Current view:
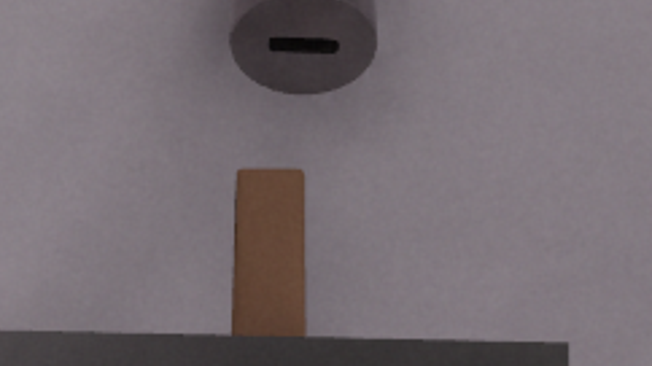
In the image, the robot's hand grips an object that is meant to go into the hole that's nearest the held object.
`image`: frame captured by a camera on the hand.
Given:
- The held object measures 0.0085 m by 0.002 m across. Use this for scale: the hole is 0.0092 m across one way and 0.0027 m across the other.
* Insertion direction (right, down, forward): [0.04, -0.68, 0.73]
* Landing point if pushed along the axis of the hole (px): (271, 74)
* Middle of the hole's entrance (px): (303, 45)
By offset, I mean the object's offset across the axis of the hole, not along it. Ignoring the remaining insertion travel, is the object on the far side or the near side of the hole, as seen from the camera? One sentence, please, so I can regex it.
It is on the far side.
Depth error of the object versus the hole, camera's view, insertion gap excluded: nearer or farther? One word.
farther
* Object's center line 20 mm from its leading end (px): (268, 305)
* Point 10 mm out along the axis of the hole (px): (303, 102)
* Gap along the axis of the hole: 16.4 mm
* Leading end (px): (270, 170)
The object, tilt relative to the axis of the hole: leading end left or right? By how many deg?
0 degrees
